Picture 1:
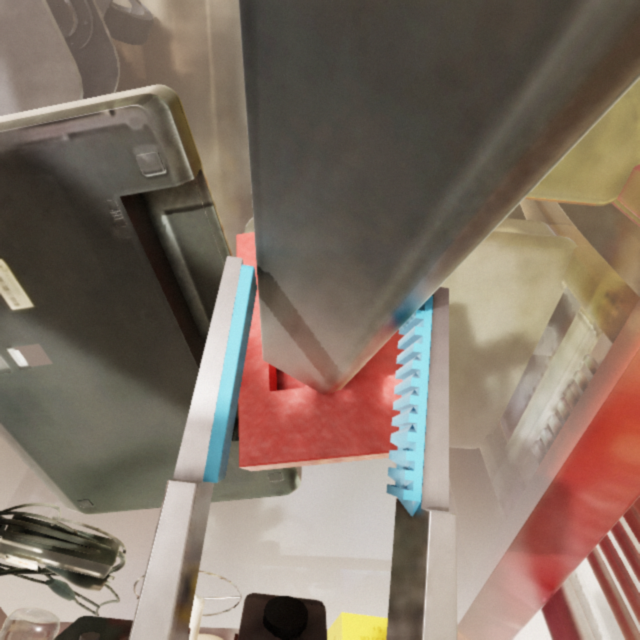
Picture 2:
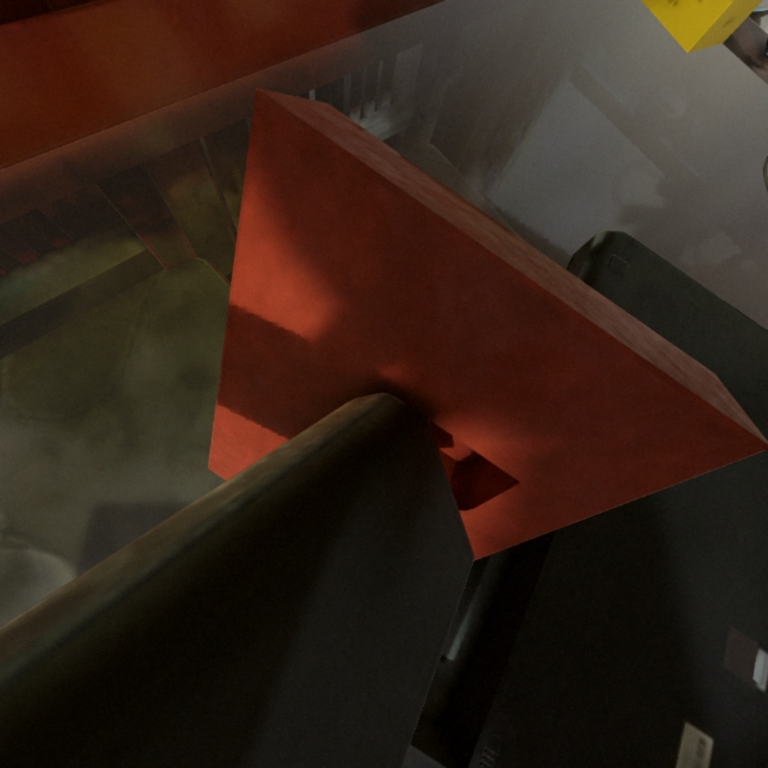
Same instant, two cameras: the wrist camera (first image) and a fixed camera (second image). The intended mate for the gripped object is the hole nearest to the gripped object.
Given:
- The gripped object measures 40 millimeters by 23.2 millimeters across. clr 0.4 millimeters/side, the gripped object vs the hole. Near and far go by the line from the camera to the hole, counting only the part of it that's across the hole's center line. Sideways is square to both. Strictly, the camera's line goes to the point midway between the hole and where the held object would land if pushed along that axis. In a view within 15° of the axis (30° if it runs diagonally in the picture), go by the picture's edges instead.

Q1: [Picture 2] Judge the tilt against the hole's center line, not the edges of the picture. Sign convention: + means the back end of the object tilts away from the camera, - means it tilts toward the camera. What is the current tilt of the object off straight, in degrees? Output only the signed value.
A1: -10
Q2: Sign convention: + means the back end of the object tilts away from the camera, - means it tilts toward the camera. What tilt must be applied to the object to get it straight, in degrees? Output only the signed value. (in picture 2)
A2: +10
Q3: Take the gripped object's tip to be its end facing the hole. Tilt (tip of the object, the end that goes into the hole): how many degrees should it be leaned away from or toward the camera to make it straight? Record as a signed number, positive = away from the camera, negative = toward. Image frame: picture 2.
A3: -10°
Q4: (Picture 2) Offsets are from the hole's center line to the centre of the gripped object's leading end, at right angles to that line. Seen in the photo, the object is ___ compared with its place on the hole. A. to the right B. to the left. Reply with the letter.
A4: B
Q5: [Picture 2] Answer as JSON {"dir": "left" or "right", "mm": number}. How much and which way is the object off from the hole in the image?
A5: {"dir": "left", "mm": 2.0}
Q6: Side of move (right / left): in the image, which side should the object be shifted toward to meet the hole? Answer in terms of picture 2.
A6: Right
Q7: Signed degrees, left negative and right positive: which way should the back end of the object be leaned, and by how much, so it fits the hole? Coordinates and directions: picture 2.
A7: +11°
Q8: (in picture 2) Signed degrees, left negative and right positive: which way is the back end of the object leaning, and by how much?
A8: -11°
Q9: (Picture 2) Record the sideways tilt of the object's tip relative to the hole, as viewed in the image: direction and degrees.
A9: Right, 11°
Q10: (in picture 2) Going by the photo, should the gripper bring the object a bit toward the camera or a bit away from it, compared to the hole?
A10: A bit away from the camera, 2.1 mm.
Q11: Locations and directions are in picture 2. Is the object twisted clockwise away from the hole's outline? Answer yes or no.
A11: Yes
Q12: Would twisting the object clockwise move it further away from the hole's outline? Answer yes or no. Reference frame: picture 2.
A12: Yes
